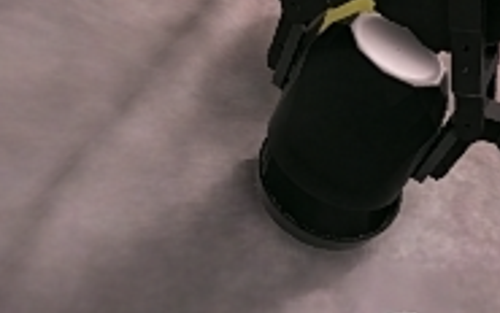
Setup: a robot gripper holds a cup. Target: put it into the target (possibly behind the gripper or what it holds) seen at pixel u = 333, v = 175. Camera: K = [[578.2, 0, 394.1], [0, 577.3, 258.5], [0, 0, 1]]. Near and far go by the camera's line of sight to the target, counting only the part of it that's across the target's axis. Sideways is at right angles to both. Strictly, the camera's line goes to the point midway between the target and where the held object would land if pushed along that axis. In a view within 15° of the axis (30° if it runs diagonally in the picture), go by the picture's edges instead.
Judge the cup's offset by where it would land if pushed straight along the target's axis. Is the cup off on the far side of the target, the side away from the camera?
No
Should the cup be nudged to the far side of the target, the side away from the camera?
Yes
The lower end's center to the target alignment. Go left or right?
right
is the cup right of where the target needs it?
no
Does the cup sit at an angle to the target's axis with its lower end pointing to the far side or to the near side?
near side
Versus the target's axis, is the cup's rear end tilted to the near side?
no
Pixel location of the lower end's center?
(338, 152)
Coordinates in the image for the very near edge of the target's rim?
(305, 227)
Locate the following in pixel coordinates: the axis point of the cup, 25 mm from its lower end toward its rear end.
(358, 118)
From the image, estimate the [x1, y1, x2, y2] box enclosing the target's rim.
[263, 117, 398, 236]
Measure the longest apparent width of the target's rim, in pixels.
144
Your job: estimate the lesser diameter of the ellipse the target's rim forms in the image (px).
111
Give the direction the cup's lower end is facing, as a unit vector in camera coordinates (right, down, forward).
[-0.46, 0.54, 0.71]
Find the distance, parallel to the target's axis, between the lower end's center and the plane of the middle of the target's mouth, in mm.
22 mm
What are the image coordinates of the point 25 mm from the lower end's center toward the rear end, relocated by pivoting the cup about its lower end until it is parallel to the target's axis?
(355, 122)
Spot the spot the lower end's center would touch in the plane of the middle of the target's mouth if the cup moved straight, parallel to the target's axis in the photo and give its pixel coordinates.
(325, 175)
